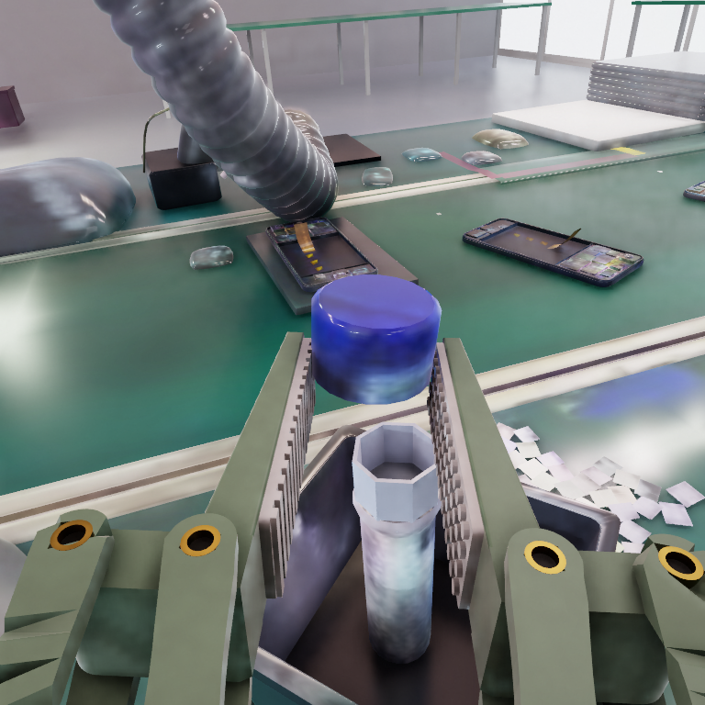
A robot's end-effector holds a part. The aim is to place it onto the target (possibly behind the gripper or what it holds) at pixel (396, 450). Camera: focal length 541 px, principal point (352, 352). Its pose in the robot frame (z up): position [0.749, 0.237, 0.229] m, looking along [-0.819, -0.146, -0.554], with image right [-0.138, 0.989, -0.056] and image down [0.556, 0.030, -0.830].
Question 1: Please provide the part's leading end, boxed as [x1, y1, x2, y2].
[311, 335, 431, 404]
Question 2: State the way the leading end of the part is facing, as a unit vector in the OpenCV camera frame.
[-0.05, 0.84, 0.55]
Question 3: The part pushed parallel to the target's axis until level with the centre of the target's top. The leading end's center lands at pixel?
(375, 451)
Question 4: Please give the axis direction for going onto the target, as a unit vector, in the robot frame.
[0.00, 0.00, -1.00]
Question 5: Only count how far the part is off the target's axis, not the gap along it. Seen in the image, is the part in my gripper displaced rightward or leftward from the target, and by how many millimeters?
Leftward, 7 mm
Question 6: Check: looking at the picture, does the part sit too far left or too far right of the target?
Too far left
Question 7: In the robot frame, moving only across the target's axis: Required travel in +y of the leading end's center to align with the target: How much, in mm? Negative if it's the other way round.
7
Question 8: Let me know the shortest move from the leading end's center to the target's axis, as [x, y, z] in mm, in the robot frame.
[-1.0, 6.6, 0.0]
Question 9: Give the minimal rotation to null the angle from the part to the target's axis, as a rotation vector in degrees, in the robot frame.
[6, 1, 0]
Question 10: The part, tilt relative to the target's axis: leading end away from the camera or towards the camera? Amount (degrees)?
towards, 1°
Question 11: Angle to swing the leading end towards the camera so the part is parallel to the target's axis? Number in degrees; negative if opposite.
-1
